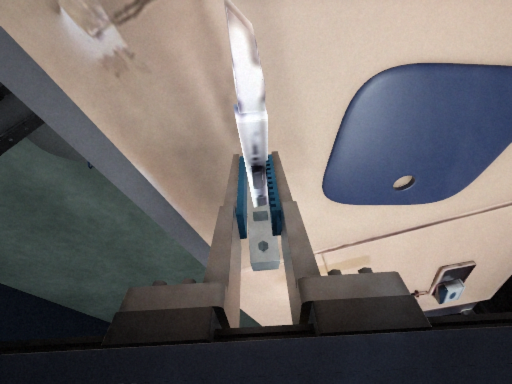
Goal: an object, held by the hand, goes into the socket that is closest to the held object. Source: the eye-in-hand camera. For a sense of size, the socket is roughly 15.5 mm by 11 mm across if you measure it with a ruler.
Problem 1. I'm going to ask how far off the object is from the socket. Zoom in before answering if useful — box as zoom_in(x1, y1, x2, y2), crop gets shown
zoom_in(220, 150, 320, 250)
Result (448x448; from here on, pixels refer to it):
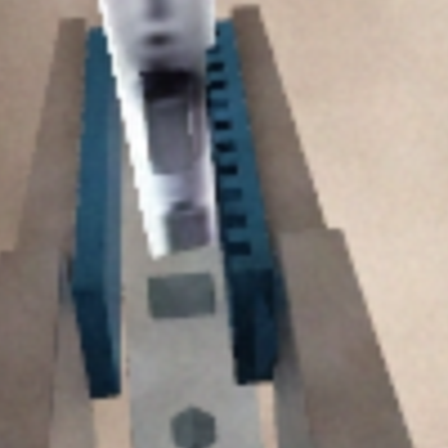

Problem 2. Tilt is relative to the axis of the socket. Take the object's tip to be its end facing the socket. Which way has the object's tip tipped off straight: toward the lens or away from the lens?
Away from the lens, by 9°.
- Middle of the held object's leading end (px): (180, 232)
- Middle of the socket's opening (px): (181, 295)
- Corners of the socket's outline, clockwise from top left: (146, 277), (212, 271), (217, 314), (150, 320)
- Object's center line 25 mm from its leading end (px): (176, 192)
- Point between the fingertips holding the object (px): (163, 71)
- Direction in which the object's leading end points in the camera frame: [0.04, 0.34, 0.94]
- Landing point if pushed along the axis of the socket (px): (184, 292)
